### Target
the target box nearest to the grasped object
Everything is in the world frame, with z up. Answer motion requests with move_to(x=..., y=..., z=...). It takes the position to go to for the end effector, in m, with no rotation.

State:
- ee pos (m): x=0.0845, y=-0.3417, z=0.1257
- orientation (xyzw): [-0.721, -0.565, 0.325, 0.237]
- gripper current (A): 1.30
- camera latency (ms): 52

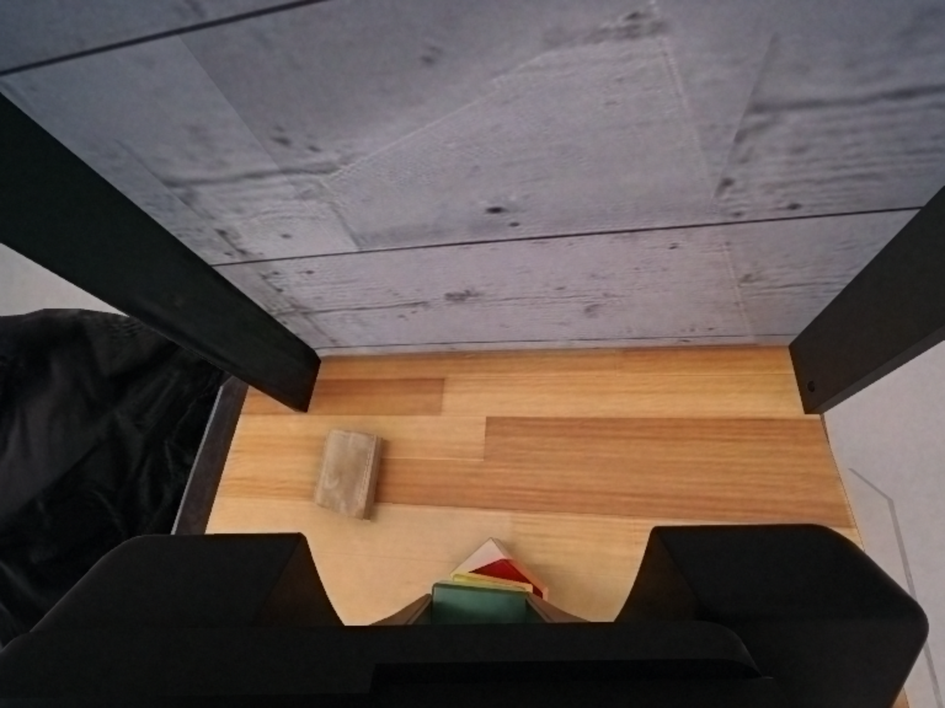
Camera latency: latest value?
52 ms

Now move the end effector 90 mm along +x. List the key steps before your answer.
Now at x=0.0845, y=-0.3417, z=0.1257
Move by x=0.0900, y=0.0000, z=0.0000
x: 0.0845 + 0.0900 = 0.1745
y: -0.3417 + 0.0000 = -0.3417
z: 0.1257 + 0.0000 = 0.1257
Answer: move_to(x=0.1745, y=-0.3417, z=0.1257)
